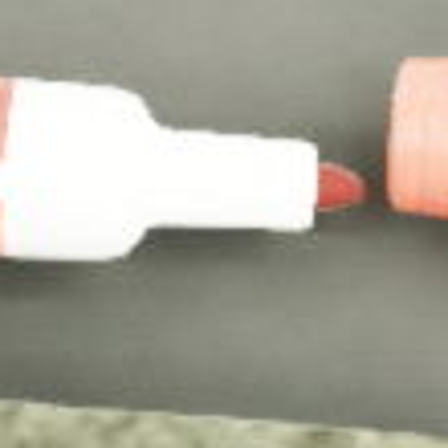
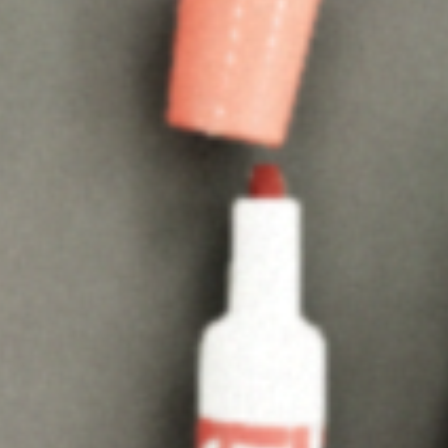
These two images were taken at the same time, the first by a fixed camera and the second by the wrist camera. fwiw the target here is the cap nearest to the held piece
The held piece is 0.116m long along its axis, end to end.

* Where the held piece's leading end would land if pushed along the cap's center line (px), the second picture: x=270, y=145
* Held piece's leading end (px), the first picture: x=363, y=189
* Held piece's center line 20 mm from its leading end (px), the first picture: x=163, y=177
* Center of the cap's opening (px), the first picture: x=398, y=133
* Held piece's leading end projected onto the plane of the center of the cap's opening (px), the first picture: x=389, y=191
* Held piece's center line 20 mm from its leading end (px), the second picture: x=264, y=308
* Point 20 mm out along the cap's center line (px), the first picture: x=206, y=118

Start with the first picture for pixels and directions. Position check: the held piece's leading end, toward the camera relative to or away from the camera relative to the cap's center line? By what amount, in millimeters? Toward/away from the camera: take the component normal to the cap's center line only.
Toward, 3 mm
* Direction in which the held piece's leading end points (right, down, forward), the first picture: [0.99, 0.07, 0.12]

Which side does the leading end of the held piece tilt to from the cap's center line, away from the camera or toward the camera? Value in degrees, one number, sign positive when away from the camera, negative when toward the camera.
12

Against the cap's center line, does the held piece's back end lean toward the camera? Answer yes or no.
Yes
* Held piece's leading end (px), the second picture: x=266, y=164
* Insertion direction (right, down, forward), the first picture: [0.99, 0.07, -0.09]
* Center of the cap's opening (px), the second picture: x=224, y=135

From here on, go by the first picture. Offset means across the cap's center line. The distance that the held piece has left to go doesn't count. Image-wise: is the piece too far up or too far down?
Too far down
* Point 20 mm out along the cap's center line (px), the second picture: x=197, y=277

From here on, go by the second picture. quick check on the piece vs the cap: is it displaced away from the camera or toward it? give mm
away from the camera, 3 mm
